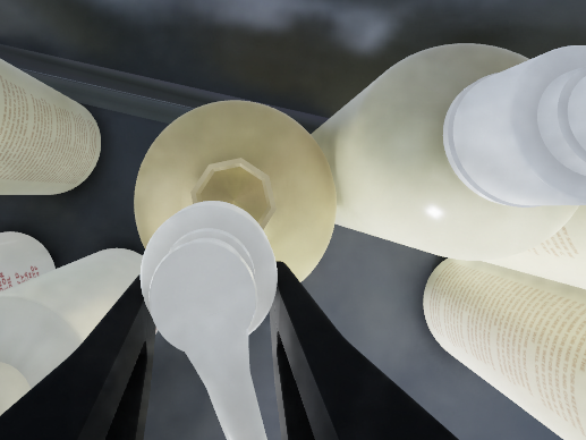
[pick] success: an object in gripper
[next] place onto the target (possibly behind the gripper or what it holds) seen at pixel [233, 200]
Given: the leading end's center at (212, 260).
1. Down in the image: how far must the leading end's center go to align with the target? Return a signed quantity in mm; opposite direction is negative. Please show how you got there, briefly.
Leading end at (212, 260), target at (233, 200)
Gap along the axis ≈ 10.4 mm
Pushed straight on, it lands at (214, 255)
Its miss has a component of 54.5 px down in the image
Scale that way ≈ 3.73 px/mm
Offset = 54.5 / 3.73 = 14.6 mm
Answer: -14.6

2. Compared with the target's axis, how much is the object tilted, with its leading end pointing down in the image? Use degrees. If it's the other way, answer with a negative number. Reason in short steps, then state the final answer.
Leading end at (212, 260)
30 mm back along its center line: (205, 285)
If it were straight, that would be at (203, 283)
The difference has a component of 2.4 px down in the image
At about 5.64 px/mm, that's 2.4 / 5.64 = 0.4 mm
Its rear end leans asin(0.4 / 30) = 1° that way, so its leading end points up in the image
Answer: -1

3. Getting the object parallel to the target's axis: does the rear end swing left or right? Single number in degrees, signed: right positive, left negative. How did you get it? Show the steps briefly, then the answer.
Leading end at (212, 260)
30 mm back along its center line: (205, 285)
If it were straight, that would be at (203, 283)
The difference has a component of 2.6 px right
At about 5.37 px/mm, that's 2.6 / 5.37 = 0.5 mm
Its rear end leans asin(0.5 / 30) = 1° that way, so its leading end points left
Answer: -1
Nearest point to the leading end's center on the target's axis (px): (232, 201)
